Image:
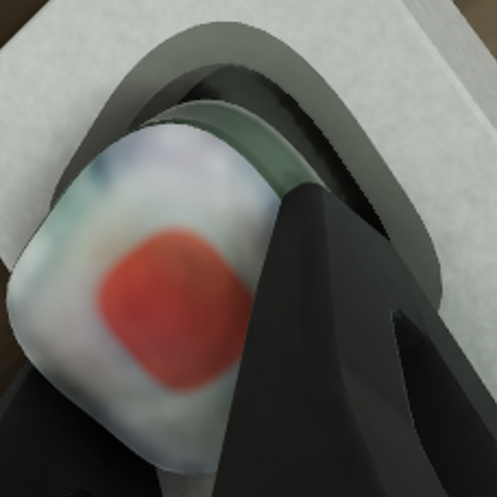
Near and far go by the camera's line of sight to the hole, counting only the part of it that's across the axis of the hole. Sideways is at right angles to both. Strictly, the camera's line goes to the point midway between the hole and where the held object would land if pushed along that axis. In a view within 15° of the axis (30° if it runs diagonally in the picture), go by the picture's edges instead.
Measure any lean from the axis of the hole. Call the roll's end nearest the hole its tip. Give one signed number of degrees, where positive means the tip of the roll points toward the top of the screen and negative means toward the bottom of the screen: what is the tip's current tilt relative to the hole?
8
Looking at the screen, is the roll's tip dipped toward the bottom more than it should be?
No
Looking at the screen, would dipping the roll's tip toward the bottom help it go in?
Yes
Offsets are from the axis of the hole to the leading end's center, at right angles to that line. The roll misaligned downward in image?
Yes
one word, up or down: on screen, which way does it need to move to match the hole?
up
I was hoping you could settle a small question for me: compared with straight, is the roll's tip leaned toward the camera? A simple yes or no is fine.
No
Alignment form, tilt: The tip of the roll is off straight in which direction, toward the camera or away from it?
The tip is off straight by 6° away from the camera.
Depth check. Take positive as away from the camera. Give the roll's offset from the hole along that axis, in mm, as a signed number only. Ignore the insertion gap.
-0.9
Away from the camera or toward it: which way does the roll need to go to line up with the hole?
away
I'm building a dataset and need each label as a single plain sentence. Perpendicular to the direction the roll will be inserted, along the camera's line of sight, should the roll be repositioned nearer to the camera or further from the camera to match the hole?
It should be repositioned further from the camera.
